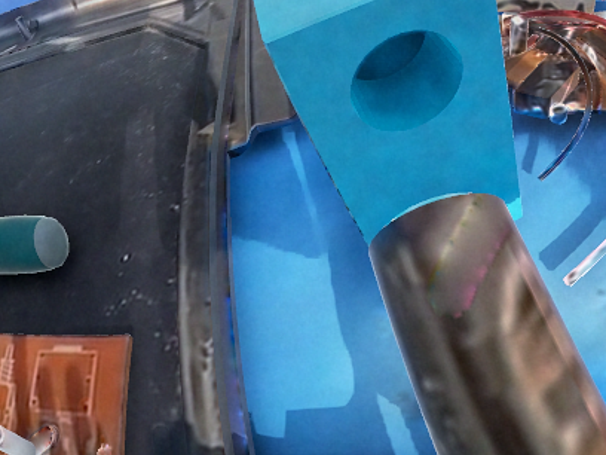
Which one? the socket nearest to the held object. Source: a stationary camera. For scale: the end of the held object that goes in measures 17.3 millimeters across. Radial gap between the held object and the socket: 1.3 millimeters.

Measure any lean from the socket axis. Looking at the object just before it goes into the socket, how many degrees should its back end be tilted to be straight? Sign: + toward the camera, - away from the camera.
+9°
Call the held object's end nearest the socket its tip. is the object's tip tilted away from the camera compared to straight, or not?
no
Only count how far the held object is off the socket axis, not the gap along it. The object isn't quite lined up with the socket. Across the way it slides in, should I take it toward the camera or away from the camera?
away
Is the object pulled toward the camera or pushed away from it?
pulled
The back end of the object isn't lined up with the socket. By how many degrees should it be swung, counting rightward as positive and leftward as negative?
+8°
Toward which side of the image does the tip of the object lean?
Right
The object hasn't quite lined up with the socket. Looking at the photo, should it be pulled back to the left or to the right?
It should be pulled back to the right.
